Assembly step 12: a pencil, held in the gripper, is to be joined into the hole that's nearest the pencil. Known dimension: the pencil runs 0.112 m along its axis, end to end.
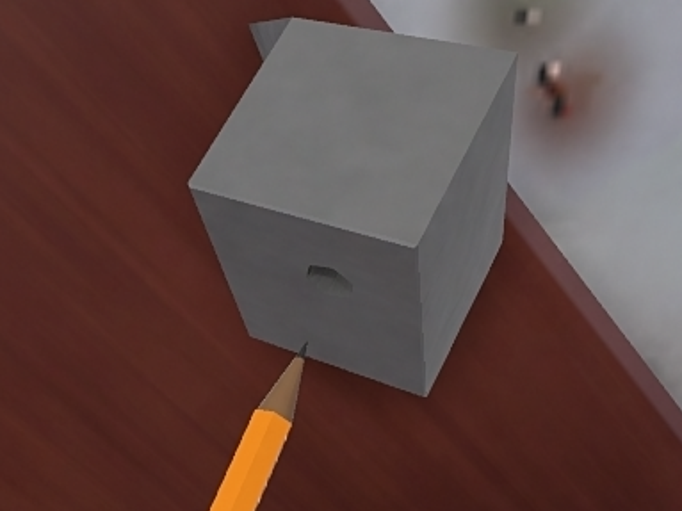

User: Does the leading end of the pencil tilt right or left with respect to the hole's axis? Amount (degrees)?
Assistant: 4.3° left

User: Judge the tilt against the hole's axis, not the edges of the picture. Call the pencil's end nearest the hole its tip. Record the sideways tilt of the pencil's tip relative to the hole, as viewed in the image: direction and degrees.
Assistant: Left, 4.3°

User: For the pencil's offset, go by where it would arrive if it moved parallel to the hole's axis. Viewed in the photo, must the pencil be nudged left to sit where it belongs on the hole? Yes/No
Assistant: Yes

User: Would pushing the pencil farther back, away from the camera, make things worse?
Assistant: Yes

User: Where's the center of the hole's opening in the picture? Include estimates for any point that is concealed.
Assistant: [329, 281]

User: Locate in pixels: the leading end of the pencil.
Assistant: [307, 341]

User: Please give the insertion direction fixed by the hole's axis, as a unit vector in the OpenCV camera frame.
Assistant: [0.48, -0.84, 0.27]

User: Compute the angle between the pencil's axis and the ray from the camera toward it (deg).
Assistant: 62.7

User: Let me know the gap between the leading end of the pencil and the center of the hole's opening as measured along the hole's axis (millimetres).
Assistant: 11.9

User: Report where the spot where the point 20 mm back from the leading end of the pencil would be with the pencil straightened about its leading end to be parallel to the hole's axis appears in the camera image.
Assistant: [257, 433]

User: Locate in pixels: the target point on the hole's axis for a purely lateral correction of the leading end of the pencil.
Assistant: [301, 333]

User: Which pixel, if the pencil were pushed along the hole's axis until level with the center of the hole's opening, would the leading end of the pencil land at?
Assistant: [335, 290]
